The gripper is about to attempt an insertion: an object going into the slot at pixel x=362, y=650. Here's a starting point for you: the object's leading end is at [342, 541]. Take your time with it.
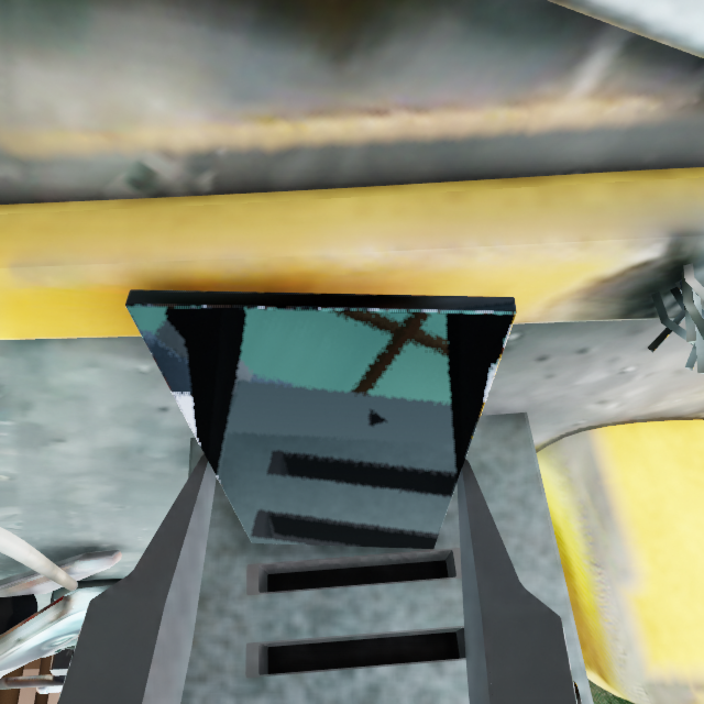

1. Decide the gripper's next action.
Swing the object's rear end 5.0 deg down in the image, pivoting on its leading end. Turn it 6.2 deg counterclockwise, as seen from its rear end. Shift the object 5 mm right and 28 mm down in the image. Then slide it straight in.
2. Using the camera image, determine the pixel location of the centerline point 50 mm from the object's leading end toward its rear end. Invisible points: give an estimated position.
[335, 473]
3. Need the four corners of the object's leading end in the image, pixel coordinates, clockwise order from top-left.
[253, 533], [432, 539], [432, 549], [252, 543]
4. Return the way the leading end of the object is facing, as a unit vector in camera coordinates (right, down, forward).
[0.01, 0.55, 0.83]
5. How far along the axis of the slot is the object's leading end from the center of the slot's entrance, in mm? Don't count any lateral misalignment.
Unclear when looking along the axis: about 3 to 22 mm. A side view would settle it.
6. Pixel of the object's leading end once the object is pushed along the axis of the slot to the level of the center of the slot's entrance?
[343, 545]
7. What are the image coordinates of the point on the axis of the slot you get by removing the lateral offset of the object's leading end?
[362, 649]
